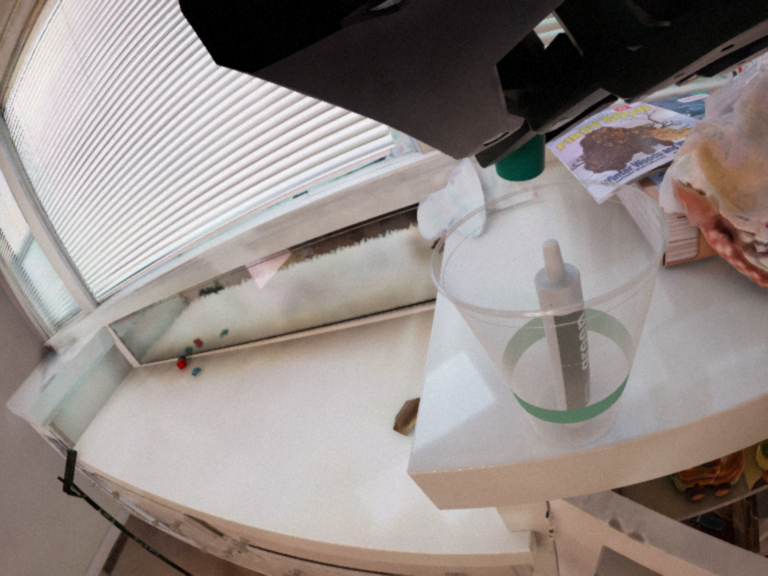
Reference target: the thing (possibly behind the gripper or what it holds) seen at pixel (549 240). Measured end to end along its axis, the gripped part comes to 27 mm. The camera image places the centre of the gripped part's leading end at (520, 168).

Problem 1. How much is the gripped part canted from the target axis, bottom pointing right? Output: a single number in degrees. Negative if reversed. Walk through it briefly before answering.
Bottom at (520, 168)
10 mm back along its center line: (518, 141)
If it were straight, that would be at (512, 140)
The difference has a component of 5.6 px right
At about 3.04 px/mm, that's 5.6 / 3.04 = 1.8 mm
Its upper end leans asin(1.8 / 10) = 10° that way, so its bottom points left
So: -10
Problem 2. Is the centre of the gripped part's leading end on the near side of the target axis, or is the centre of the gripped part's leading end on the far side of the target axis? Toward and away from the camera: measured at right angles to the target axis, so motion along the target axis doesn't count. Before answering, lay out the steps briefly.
Bottom at (520, 168), target at (549, 240)
Gap along the axis ≈ 26.4 mm
Pushed straight on, it lands at (539, 236)
Its miss has a component of 6.1 px to the far side
Scale that way ≈ 1.37 px/mm
Offset = 6.1 / 1.37 = 4.5 mm
So: far side
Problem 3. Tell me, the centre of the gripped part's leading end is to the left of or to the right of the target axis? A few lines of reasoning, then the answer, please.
Bottom at (520, 168), target at (549, 240)
Gap along the axis ≈ 26.4 mm
Pushed straight on, it lands at (539, 236)
Its miss has a component of 8.5 px left
Scale that way ≈ 2.73 px/mm
Offset = 8.5 / 2.73 = 3.1 mm
So: left
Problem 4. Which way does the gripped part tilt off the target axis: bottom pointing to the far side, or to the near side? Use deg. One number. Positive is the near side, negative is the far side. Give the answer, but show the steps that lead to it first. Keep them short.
If it were straight, the gripped part would be seen about 72° from end-on
It's seen about 61° from end-on
Its upper end leans 72 - 61 = 11° to the near side, so its bottom points to the far side
So: -11
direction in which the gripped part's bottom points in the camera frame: [0.28, 0.67, 0.68]
